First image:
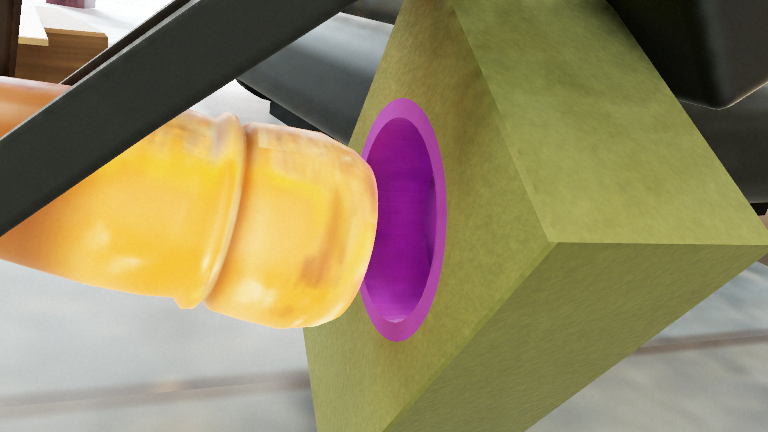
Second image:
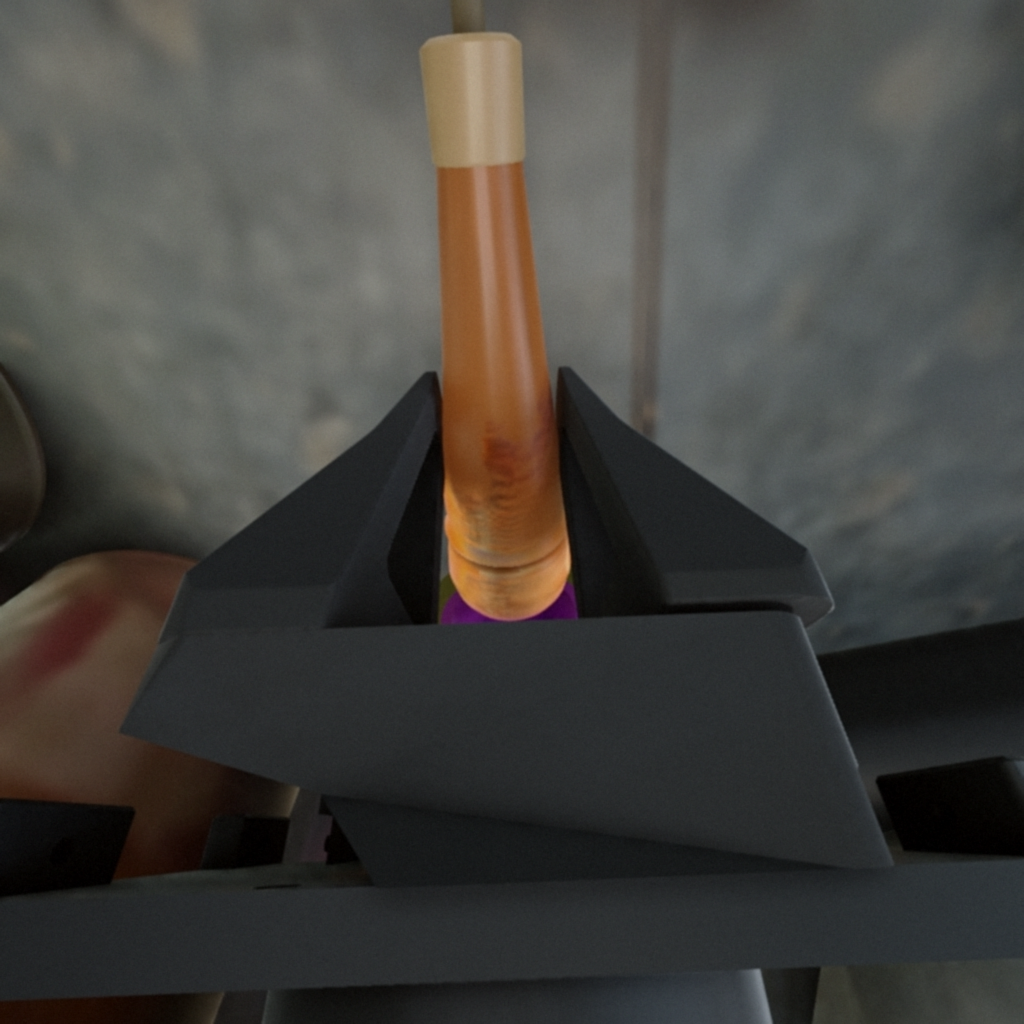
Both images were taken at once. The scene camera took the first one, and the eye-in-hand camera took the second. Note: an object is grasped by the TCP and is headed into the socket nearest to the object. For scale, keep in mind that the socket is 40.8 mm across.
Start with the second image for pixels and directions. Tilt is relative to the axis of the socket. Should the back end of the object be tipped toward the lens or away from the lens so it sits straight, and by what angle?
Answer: Away from the lens, 11°
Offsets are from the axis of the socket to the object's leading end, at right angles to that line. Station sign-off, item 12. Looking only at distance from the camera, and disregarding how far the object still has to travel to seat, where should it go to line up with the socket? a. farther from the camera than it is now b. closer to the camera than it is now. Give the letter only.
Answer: b
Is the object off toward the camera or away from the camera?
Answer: away from the camera
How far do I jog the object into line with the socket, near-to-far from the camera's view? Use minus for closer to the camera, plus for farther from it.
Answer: -4.6 mm
